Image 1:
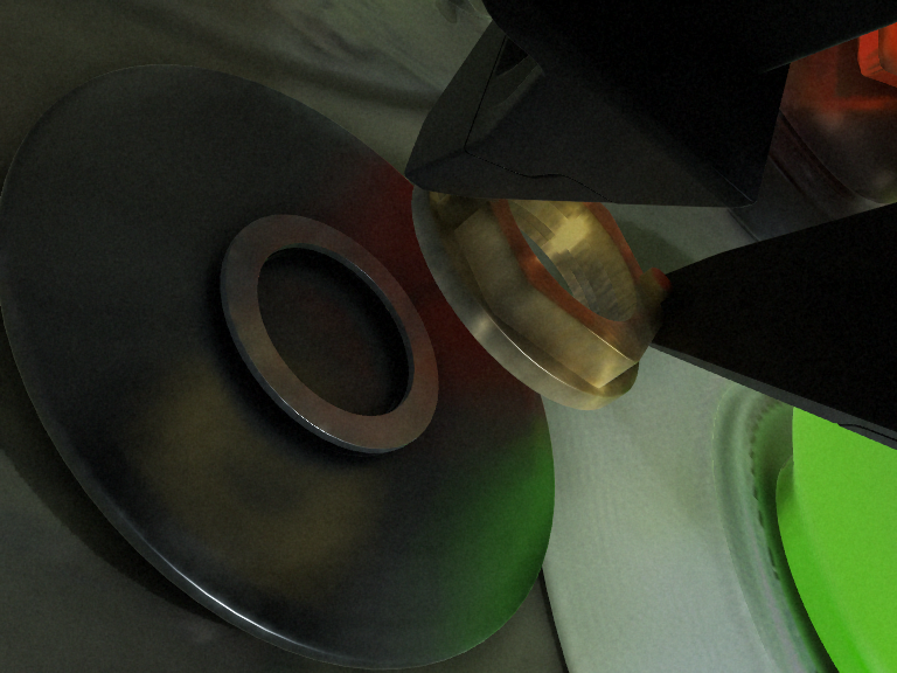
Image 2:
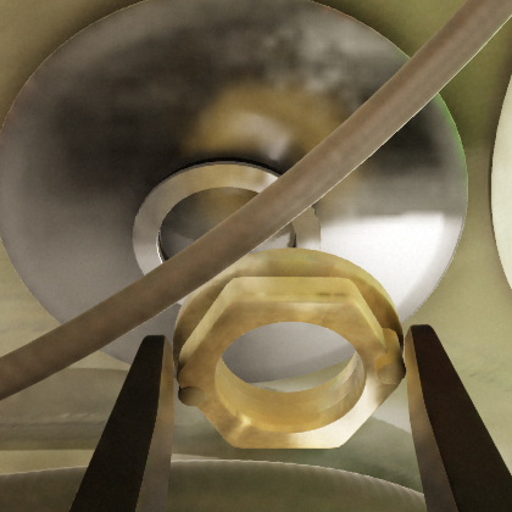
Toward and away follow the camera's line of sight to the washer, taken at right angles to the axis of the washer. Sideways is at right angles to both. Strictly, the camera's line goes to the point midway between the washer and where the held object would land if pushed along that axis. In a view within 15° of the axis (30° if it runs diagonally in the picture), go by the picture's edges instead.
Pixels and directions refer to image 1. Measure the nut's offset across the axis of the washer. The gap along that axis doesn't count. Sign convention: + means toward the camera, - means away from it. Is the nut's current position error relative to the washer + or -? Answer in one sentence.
The error is -.
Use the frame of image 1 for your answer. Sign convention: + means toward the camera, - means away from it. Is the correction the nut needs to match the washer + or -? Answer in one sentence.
The correction is +.
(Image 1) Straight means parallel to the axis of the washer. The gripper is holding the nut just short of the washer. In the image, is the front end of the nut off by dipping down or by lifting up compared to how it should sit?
down
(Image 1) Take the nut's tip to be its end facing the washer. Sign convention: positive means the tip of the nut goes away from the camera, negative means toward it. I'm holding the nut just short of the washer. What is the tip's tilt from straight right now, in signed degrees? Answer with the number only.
-2.5
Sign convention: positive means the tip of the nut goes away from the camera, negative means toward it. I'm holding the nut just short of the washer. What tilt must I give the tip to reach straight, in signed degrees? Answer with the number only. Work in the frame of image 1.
2.5
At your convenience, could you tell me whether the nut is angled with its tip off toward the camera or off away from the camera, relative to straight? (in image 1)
Toward
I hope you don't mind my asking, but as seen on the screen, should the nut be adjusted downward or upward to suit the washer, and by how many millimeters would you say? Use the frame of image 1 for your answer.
Upward, 11.9 mm
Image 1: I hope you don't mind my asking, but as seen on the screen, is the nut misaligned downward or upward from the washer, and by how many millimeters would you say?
Downward, 11.9 mm
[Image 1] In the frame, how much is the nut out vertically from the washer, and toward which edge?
11.9 mm, toward the bottom edge
